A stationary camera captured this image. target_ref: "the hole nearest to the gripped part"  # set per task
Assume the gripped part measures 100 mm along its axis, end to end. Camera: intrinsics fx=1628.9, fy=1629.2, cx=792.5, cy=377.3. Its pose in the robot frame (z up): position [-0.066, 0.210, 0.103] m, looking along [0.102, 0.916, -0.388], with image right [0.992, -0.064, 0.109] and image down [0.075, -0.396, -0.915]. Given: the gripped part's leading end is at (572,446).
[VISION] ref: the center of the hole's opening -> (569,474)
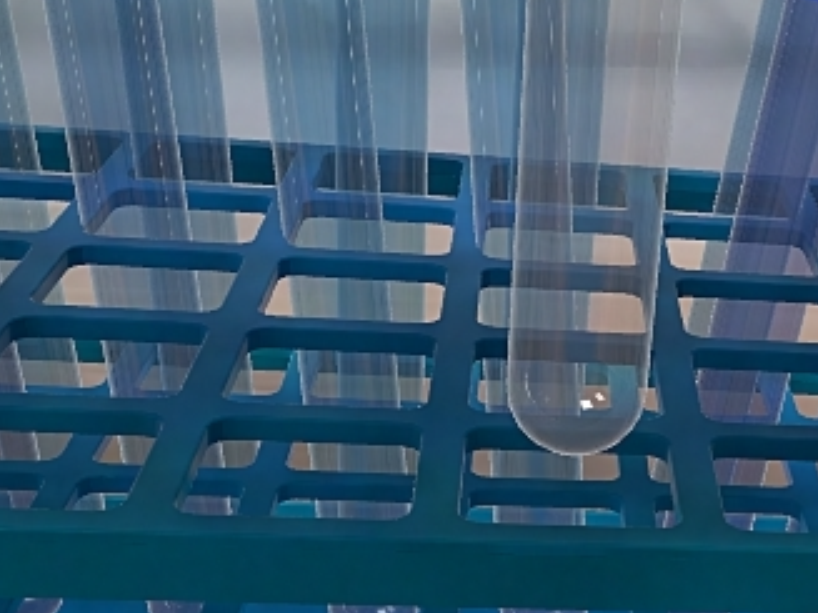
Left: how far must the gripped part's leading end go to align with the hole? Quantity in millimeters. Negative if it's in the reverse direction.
0.1
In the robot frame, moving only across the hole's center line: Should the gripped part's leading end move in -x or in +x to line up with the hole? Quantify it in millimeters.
-x, 0.2 mm
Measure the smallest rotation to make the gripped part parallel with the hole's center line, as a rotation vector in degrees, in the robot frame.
[-3, -1, 0]
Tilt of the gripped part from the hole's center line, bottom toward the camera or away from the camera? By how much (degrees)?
Away, 3 degrees
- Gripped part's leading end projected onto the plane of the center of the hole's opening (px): (569,489)
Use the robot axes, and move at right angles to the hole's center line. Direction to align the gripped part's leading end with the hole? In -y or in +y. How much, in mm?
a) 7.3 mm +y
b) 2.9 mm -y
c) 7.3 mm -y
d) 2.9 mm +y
d
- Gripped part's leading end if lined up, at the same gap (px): (572,432)
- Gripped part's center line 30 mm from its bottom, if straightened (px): (593,105)
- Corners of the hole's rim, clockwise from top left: (466,426), (668,434), (683,527), (455,520)
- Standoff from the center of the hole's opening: 4.1 mm
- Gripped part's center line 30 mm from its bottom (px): (597,111)
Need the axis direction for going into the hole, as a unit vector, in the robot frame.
[0.00, 0.00, -1.00]
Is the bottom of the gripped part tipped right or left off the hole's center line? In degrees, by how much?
Left, 1 degree
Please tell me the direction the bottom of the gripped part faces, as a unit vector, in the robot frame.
[-0.01, 0.06, -1.00]
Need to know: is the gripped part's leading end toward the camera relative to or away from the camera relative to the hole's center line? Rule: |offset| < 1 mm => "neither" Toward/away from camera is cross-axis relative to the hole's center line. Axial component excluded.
Toward
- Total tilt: 3 degrees
